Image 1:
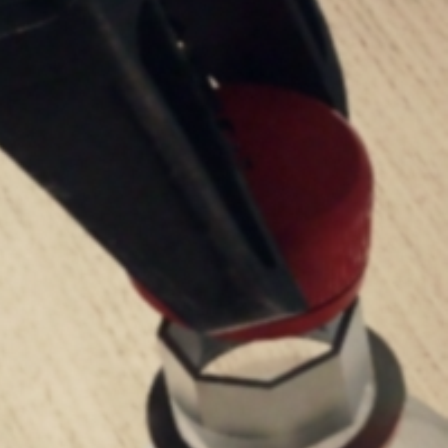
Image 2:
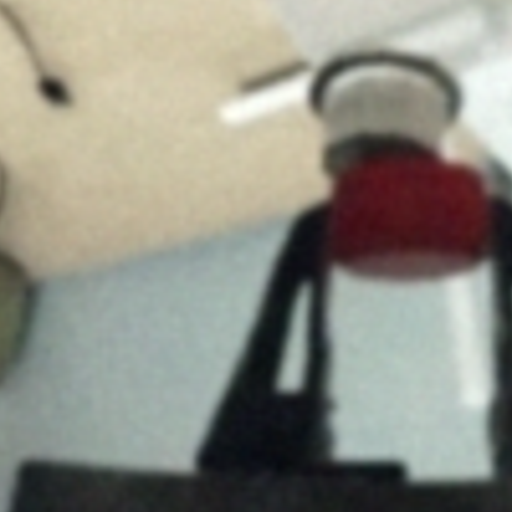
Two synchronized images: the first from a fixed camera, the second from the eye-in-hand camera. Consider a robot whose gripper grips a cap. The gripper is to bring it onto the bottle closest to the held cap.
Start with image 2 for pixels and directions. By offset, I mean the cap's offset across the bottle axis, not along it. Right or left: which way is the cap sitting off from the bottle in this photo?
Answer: right
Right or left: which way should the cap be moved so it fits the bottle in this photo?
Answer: left
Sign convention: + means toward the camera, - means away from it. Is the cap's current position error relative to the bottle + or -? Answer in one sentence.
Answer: The error is +.
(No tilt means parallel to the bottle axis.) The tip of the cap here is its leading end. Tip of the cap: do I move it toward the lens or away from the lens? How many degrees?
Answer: Away from the lens, 11°
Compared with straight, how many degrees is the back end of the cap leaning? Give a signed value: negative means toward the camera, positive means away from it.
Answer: +11°
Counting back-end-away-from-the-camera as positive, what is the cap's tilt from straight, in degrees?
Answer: 11 degrees
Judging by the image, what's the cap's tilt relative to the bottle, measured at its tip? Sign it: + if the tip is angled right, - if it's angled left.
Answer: -4°
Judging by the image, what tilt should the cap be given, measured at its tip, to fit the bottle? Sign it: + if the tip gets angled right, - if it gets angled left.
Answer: 4°
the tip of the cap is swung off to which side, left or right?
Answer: left
